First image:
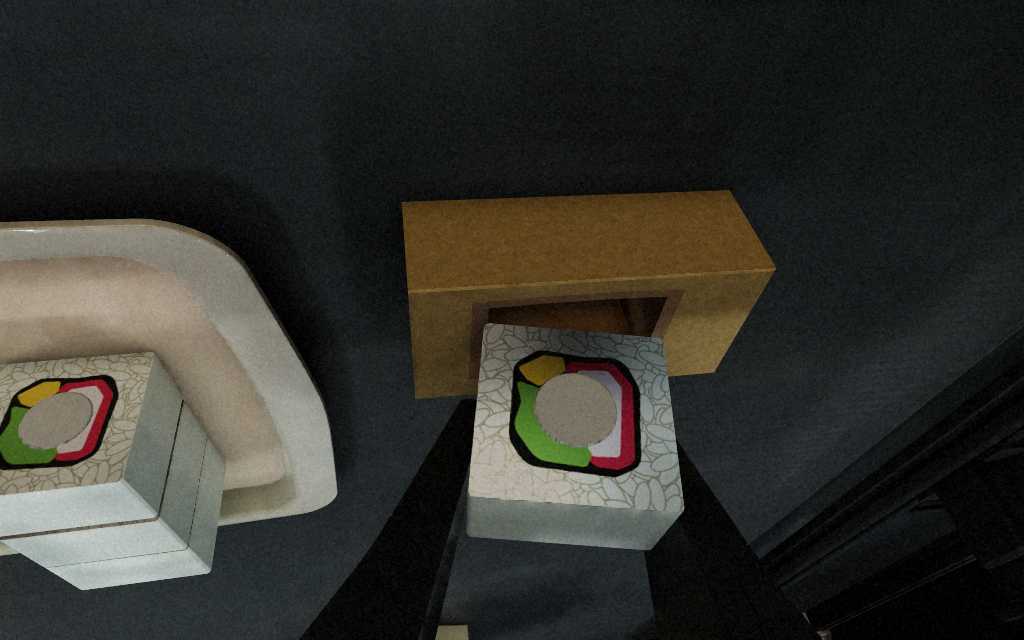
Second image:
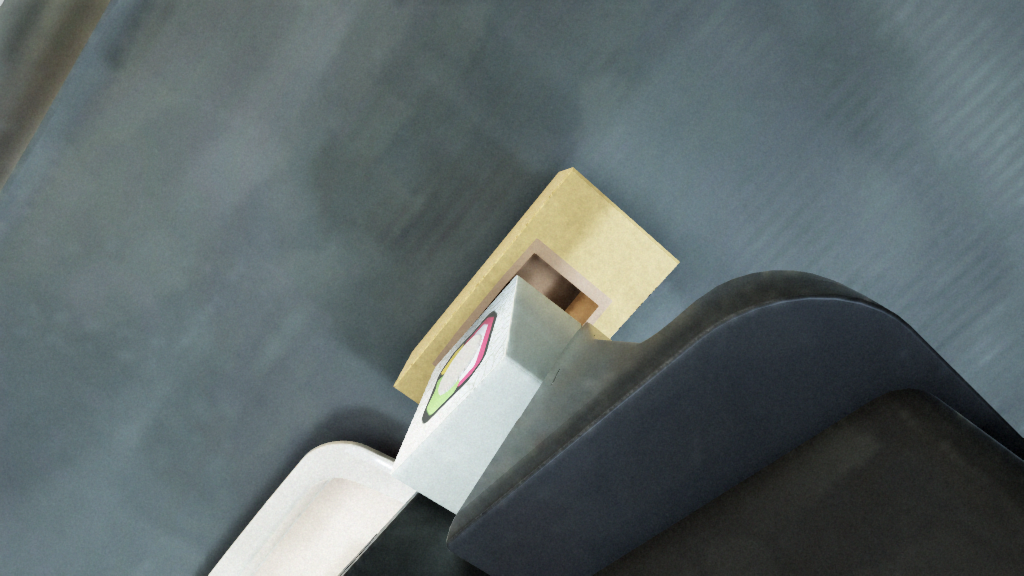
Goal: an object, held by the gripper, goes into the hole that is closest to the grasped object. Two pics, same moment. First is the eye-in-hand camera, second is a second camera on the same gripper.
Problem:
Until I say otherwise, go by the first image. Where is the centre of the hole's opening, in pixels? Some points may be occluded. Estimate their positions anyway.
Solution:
[571, 336]

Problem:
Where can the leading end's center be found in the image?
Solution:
[566, 358]

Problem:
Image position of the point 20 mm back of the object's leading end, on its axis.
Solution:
[567, 440]

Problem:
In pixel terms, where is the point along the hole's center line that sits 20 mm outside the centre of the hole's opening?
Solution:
[592, 409]

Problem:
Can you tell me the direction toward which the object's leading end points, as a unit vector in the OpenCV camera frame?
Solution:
[0.05, -0.79, 0.61]

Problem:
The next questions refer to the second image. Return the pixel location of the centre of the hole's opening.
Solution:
[521, 332]

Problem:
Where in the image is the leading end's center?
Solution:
[505, 346]

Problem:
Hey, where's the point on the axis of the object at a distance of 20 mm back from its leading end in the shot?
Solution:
[497, 393]

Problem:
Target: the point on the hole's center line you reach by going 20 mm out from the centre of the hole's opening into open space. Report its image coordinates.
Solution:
[525, 360]

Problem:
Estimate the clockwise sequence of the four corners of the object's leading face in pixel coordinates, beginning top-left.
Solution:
[517, 273], [581, 322], [493, 407], [434, 367]

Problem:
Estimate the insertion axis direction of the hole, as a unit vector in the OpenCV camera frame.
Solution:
[-0.03, -0.23, 0.97]

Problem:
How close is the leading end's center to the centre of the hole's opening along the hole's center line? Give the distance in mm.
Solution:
9 mm

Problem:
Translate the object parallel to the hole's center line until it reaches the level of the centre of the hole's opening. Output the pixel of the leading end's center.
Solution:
[504, 335]

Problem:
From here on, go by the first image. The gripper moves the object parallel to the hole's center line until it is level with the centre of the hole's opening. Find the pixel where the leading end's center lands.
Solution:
[558, 328]

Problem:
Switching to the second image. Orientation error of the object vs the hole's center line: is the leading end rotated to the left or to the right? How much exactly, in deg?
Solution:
7° right

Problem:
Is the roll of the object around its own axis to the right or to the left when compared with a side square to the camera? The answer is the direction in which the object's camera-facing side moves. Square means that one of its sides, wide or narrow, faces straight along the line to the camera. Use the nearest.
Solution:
Right

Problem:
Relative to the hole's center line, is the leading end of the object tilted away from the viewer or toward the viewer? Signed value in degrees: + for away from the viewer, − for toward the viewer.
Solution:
-10

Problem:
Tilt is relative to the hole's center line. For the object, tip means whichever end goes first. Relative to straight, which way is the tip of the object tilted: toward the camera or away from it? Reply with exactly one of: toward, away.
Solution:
toward

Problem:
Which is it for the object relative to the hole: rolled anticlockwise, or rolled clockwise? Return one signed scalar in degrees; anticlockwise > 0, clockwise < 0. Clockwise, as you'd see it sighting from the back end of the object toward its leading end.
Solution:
1

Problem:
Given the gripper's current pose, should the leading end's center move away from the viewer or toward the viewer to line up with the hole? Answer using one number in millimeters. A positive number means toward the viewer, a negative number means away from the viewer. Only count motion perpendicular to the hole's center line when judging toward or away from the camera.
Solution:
0
